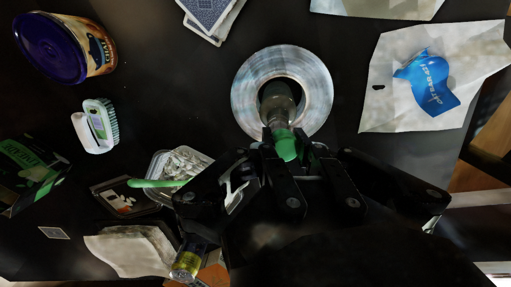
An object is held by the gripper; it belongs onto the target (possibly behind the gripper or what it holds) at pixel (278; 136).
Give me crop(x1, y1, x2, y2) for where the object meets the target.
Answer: crop(230, 90, 330, 190)
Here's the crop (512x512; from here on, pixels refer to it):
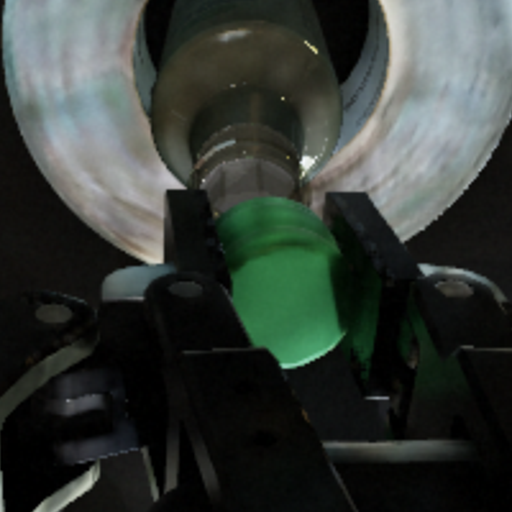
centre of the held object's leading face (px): [264, 259]
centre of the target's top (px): [249, 238]
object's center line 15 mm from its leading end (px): [279, 298]
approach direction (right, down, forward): [0.10, -0.49, 0.87]
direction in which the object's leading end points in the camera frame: [-0.04, -0.46, 0.89]
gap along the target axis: 5 mm
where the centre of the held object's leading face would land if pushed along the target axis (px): [263, 246]
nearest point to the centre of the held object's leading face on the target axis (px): [249, 251]
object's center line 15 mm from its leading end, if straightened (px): [267, 301]
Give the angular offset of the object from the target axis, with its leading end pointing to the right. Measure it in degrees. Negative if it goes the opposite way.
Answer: -8.1
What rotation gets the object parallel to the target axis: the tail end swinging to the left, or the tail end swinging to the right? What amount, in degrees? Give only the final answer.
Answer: left, 8.1 degrees
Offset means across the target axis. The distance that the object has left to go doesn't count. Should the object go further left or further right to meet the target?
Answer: left
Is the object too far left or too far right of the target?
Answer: right
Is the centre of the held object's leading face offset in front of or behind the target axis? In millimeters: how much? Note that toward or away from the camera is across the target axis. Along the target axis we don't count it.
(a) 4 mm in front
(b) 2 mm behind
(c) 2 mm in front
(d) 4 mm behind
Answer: b
